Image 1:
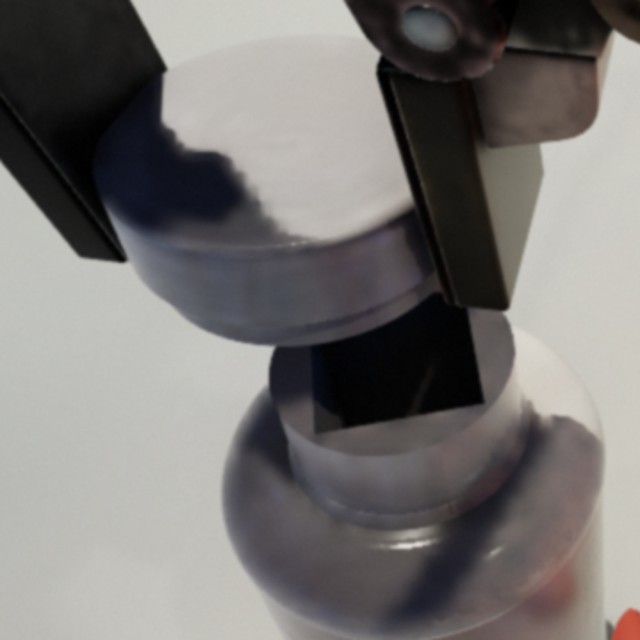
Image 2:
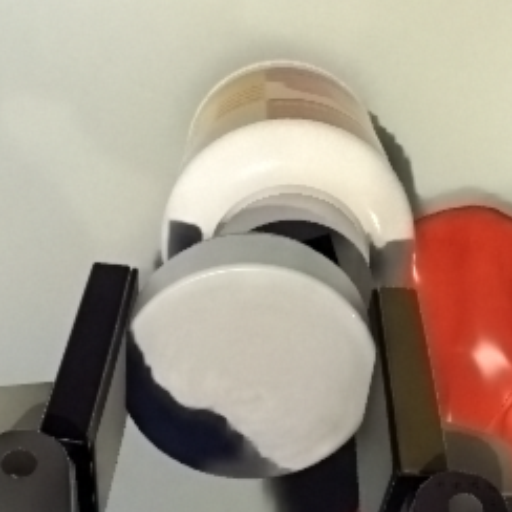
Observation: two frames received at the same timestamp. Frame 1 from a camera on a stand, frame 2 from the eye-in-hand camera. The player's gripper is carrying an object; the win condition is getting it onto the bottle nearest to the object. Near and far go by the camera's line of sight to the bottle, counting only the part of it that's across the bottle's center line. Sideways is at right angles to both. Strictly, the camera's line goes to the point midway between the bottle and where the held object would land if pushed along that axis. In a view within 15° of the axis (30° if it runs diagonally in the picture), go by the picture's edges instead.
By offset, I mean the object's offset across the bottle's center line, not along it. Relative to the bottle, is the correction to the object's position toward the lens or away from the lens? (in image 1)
Toward the lens

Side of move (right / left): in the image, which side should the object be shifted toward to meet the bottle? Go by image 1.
Right

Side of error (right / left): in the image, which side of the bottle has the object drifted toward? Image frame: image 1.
Left
